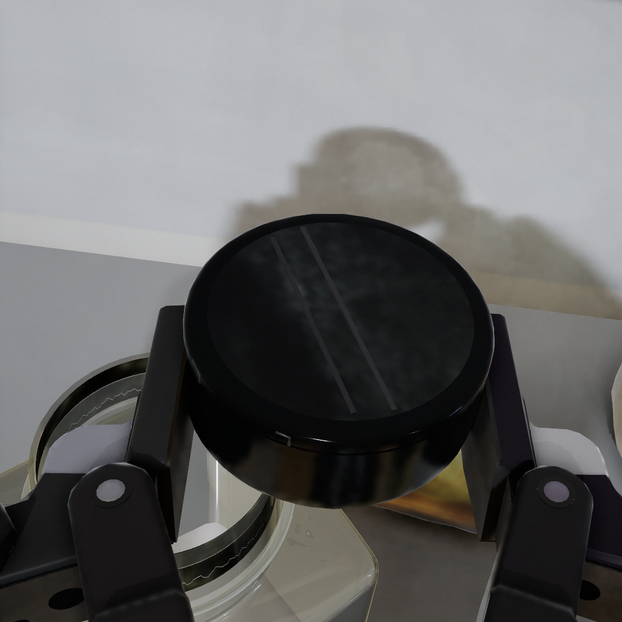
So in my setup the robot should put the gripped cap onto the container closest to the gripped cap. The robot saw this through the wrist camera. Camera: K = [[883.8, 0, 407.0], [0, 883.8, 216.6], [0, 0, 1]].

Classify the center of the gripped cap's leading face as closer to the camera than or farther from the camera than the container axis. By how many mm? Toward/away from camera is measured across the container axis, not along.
farther, 0.5 mm
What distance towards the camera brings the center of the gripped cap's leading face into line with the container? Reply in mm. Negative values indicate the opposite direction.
0.5
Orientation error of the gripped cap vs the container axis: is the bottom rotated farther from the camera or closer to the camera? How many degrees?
closer, 1°
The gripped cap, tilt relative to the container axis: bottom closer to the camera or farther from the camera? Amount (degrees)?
closer, 1°
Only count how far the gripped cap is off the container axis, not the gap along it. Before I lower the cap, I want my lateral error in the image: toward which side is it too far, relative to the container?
The right.
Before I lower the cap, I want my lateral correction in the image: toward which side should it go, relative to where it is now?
The left.
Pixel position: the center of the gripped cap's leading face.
(333,380)
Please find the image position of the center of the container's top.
(159,446)
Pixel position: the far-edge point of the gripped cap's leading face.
(327,278)
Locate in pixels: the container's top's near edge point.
(145,565)
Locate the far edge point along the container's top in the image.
(170,349)
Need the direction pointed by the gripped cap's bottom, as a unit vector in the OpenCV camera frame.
[-0.15, 0.75, 0.64]
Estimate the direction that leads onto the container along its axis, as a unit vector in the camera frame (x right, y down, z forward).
[-0.14, 0.74, 0.66]
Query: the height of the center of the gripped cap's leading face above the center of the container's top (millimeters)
21.0 mm
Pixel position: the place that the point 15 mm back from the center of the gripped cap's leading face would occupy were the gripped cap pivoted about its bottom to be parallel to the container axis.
(340,329)
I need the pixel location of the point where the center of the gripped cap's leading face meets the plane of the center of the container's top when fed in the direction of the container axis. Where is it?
(324,443)
